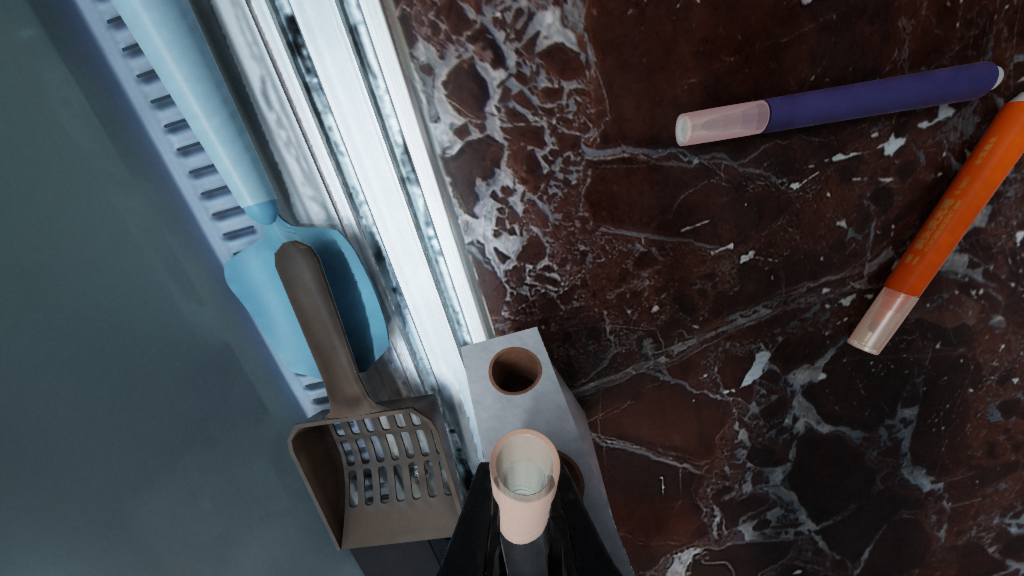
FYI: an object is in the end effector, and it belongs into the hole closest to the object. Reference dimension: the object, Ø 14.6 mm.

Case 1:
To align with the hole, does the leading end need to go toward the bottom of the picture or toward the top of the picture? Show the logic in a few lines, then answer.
Leading end at (522, 513), hole at (550, 483)
Gap along the axis ≈ 9.7 mm
Pushed straight in, it lands at (523, 519)
Its miss has a component of 35.3 px toward the bottom of the picture
Scale that way ≈ 3.83 px/mm
Offset = 35.3 / 3.83 = 9.2 mm
So: up
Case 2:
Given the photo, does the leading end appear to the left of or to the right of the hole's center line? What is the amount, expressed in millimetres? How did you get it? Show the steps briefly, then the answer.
Leading end at (522, 513), hole at (550, 483)
Gap along the axis ≈ 9.7 mm
Pushed straight in, it lands at (523, 519)
Its miss has a component of 27.8 px left
Scale that way ≈ 3.34 px/mm
Offset = 27.8 / 3.34 = 8.3 mm
So: left, 8.3 mm
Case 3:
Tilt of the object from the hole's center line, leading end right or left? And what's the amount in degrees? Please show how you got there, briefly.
Leading end at (522, 513)
30 mm back along its center line: (524, 473)
If it were straight, that would be at (515, 486)
The difference has a component of 9.3 px right
At about 4.74 px/mm, that's 9.3 / 4.74 = 2.0 mm
Its tail end leans asin(2.0 / 30) = 4° that way, so its leading end points left
So: left, 4°
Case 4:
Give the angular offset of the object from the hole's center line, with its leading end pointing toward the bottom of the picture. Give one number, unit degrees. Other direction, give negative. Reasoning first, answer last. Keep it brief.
Leading end at (522, 513)
30 mm back along its center line: (524, 473)
If it were straight, that would be at (515, 486)
The difference has a component of 13.3 px toward the top of the picture
At about 5.26 px/mm, that's 13.3 / 5.26 = 2.5 mm
Its tail end leans asin(2.5 / 30) = 5° that way, so its leading end points toward the bottom of the picture
So: 5
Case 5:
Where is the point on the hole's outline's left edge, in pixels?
(520, 483)
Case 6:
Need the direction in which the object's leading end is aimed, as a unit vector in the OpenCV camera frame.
[0.01, 0.72, 0.69]
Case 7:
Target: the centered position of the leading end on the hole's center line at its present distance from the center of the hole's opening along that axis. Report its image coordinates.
(550, 475)
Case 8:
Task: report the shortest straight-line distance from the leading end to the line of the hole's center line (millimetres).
12.4 mm
